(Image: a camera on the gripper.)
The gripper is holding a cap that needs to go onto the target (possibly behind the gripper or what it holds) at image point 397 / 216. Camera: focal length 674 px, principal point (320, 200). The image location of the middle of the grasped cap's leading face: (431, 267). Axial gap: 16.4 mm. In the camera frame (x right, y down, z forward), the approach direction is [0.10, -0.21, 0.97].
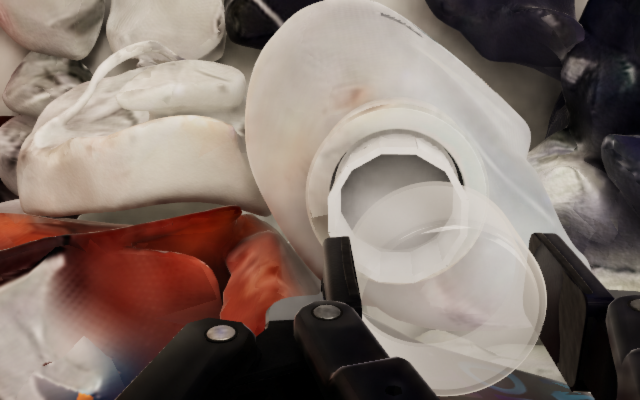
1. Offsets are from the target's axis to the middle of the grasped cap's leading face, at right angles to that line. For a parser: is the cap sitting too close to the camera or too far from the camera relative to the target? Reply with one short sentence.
It is too far from the camera.
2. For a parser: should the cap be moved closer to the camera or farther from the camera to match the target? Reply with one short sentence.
It should be moved closer to the camera.
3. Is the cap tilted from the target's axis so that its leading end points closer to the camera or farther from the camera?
closer
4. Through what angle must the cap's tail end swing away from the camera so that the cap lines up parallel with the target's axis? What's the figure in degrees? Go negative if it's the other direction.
-6
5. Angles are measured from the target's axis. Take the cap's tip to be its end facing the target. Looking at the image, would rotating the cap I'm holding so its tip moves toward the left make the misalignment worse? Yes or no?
Yes
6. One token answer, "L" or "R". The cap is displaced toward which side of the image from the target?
R
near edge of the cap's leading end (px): (422, 181)
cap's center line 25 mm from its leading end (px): (450, 311)
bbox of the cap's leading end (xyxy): [343, 181, 519, 346]
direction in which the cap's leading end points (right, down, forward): [-0.02, -0.30, 0.95]
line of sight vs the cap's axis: 25°
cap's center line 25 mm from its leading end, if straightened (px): (437, 302)
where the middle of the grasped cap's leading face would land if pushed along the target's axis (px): (427, 249)
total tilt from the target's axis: 9°
